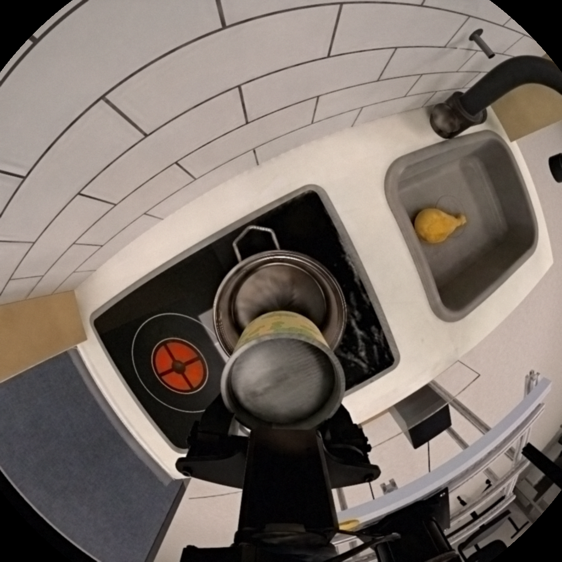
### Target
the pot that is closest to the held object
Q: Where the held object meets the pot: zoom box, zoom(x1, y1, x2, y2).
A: zoom(140, 170, 420, 450)
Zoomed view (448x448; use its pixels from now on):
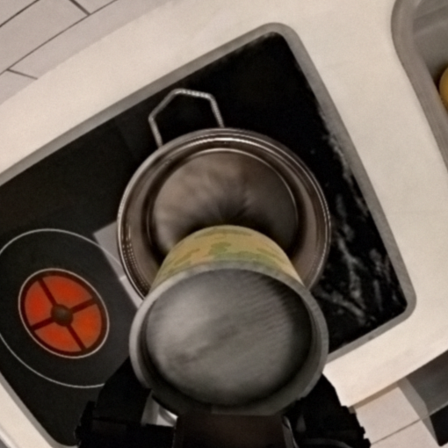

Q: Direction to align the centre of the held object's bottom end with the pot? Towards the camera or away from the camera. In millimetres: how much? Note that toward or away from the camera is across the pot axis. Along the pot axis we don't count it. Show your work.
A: Leading end at (226, 293), pot at (223, 239)
Gap along the axis ≈ 3.0 mm
Pushed straight in, it lands at (226, 291)
Its miss has a component of 51.9 px away from the camera
Scale that way ≈ 2.05 px/mm
Offset = 51.9 / 2.05 = 25.3 mm
Answer: Towards, 25.3 mm

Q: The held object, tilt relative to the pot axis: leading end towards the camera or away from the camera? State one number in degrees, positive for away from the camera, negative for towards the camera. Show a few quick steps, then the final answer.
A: Leading end at (226, 293)
50 mm back along its center line: (229, 347)
If it were straight, that would be at (227, 349)
The difference has a component of 1.1 px towards the camera
At about 2.46 px/mm, that's 1.1 / 2.46 = 0.4 mm
Its rear end leans asin(0.4 / 50) = 0° that way
Answer: 0

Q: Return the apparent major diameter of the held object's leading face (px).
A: 140 px

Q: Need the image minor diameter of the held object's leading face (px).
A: 128 px

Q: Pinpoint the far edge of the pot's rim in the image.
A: (225, 331)

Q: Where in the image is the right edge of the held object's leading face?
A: (296, 291)

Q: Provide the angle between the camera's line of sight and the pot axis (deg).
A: 15°

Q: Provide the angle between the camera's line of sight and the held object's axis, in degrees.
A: 22°

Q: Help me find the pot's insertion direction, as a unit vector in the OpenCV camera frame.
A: [-0.01, -0.09, 1.00]

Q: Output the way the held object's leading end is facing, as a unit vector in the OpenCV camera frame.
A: [-0.01, -0.09, 1.00]

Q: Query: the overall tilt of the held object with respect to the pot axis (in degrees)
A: 1°
